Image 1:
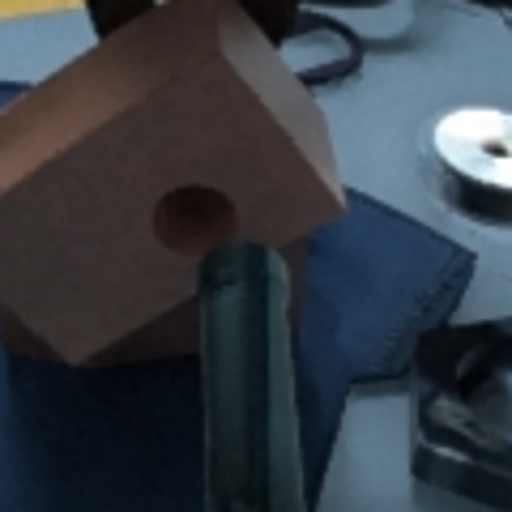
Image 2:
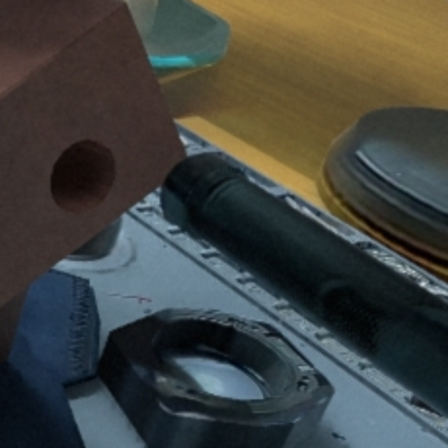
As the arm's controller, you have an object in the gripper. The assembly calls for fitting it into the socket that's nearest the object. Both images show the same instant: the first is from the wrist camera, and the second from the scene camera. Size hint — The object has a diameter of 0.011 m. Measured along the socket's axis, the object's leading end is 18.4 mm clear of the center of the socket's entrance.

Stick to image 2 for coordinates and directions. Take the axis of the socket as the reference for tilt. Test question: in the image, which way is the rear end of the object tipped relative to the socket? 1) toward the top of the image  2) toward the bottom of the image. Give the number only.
2
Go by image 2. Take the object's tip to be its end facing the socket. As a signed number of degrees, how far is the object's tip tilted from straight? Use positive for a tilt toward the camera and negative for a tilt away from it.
+3°
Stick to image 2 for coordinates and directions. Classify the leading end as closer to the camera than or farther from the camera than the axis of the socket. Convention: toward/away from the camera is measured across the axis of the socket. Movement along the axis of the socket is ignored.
farther
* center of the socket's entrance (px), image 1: x=195, y=221
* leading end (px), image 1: x=240, y=268
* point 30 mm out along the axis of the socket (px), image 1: x=200, y=343
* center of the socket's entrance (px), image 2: x=83, y=176
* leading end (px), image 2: x=190, y=186
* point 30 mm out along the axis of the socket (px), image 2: x=208, y=237
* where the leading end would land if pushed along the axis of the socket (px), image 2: x=115, y=154
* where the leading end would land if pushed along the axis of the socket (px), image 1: x=234, y=199
